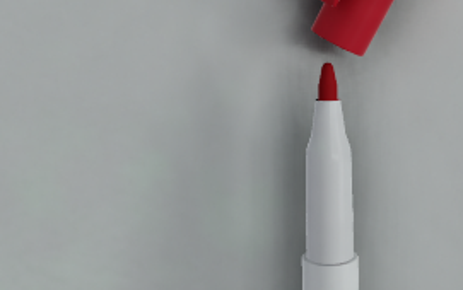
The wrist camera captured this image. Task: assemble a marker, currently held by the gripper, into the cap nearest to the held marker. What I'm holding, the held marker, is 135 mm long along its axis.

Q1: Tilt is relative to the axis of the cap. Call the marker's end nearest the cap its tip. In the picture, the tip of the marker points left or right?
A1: left
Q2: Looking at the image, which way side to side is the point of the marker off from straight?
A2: Left
